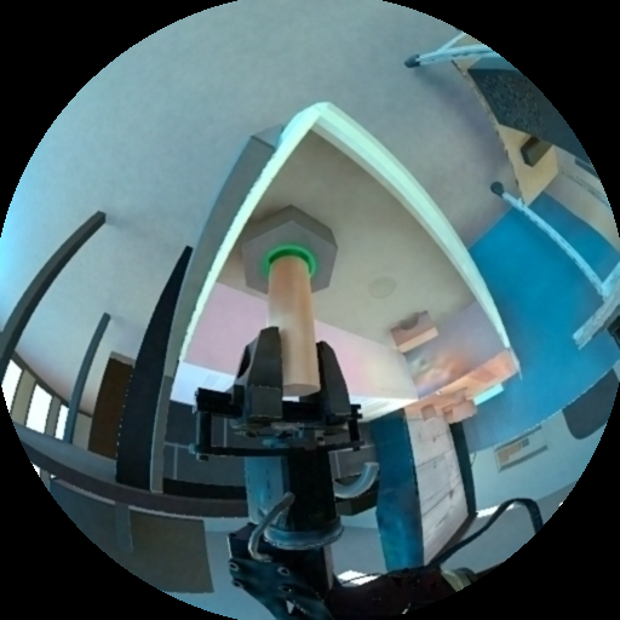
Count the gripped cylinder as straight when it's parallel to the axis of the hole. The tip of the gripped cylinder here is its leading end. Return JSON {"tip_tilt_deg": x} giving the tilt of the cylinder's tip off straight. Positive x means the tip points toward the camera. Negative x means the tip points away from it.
{"tip_tilt_deg": 6}
